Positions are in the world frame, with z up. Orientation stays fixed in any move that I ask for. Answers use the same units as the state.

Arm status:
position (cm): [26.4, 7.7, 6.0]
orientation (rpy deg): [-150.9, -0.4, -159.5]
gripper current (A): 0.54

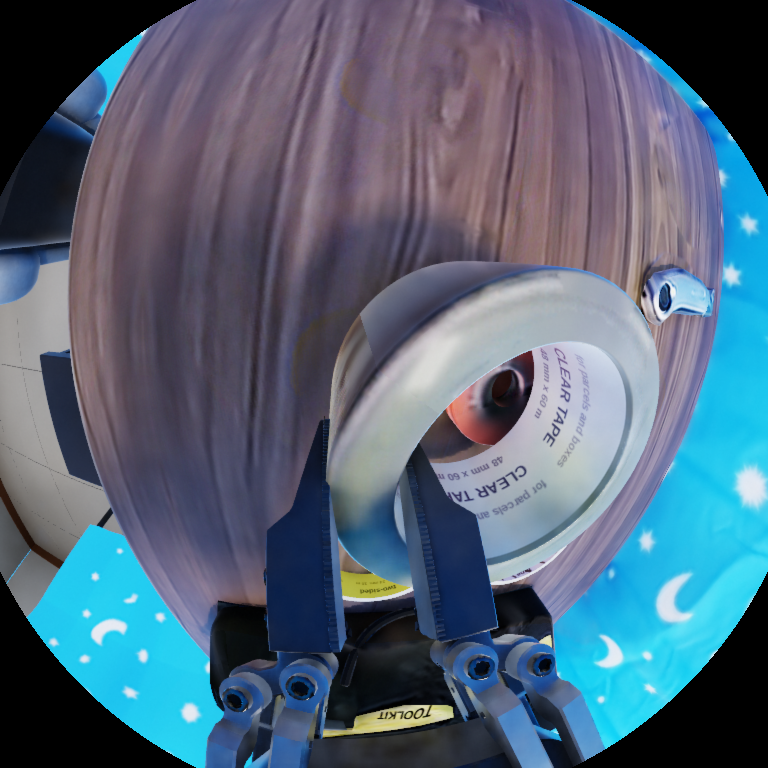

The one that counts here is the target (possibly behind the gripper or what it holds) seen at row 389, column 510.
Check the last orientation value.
[-150.9, -0.4, -159.5]
